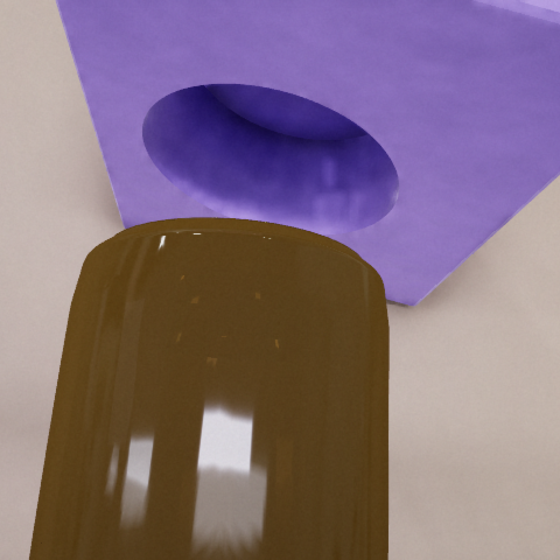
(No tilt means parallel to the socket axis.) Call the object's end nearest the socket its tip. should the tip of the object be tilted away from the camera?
yes
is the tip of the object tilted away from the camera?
no
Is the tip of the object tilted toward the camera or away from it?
toward
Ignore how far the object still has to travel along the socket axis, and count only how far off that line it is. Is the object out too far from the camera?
No
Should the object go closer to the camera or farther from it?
Farther
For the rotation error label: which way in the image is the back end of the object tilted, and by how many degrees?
Right, 10.7°
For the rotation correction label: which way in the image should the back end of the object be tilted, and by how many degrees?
Left, 10.7°
